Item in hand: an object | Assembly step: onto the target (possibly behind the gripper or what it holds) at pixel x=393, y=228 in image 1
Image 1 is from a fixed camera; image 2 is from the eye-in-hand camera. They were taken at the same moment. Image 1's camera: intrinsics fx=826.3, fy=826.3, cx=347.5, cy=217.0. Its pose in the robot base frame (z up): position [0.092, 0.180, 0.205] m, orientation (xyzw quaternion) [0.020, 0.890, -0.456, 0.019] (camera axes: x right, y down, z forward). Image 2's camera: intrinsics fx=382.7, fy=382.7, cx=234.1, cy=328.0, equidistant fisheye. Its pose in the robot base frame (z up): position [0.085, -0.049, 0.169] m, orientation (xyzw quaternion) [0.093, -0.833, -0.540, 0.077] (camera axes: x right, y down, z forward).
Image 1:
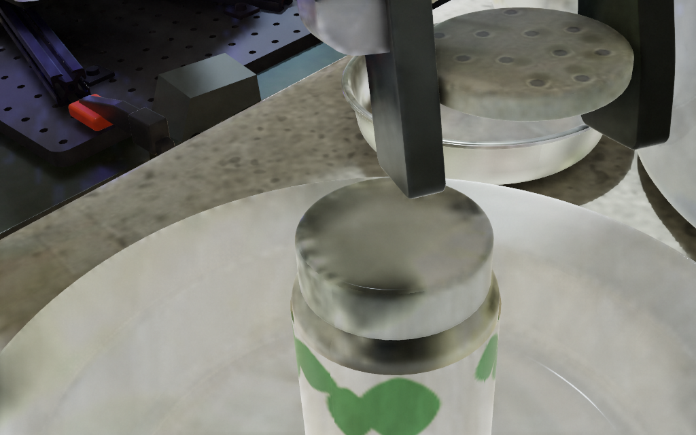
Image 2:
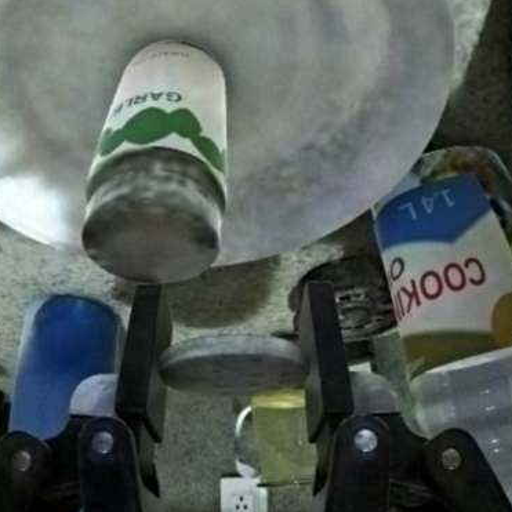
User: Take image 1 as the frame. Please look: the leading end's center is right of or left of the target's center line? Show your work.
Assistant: Leading end at x=519, y=71, target at x=393, y=228
Gap along the axis ≈ 33.2 mm
Pushed straight on, it lands at x=508, y=218
Its miss has a component of 114.5 px right
Scale that way ≈ 4.88 px/mm
Offset = 114.5 / 4.88 = 23.5 mm
Final answer: right

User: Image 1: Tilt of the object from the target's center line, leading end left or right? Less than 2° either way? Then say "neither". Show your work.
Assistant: Leading end at x=519, y=71
10 mm back along its center line: x=522, y=20
If it were straight, that would be at x=523, y=20
The difference has a component of 0.8 px left
At about 5.77 px/mm, that's 0.8 / 5.77 = 0.1 mm
Its back end leans asin(0.1 / 10) = 1° that way, so its leading end points right
Final answer: neither

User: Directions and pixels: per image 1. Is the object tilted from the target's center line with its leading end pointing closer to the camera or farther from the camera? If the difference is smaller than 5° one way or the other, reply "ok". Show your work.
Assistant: If it were straight, the object would be seen about 64° from end-on
It's seen about 64° from end-on
Its back end leans 64 - 64 = 0°
Final answer: ok

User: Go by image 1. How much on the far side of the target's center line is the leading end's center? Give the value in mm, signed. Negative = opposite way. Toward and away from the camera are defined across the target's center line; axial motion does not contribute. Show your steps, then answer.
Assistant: Image 1: leading end at x=519, y=71, target at x=393, y=228
Image 2: leading end at x=234, y=361, target at x=150, y=249
Let g be the gap along the axis, d the offset away from image 1's camera, and s the offset to the right in image 1
s ≈ 23.5 mm
In image 1 it looks 28.2 mm out along the axis: 0.8 g + 0.59 d - 0.05 s = 28.2
In image 2 it looks 26.1 mm out along the axis: 0.82 g - 0.57 d + 0.07 s = 26.1
Solving: g = 33.2 mm, d = 4.8 mm
Final answer: 4.8
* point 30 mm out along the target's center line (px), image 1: x=390, y=98
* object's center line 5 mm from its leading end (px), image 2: x=234, y=380
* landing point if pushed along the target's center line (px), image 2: x=231, y=255

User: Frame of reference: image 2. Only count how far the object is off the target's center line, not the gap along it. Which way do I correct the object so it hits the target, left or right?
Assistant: left
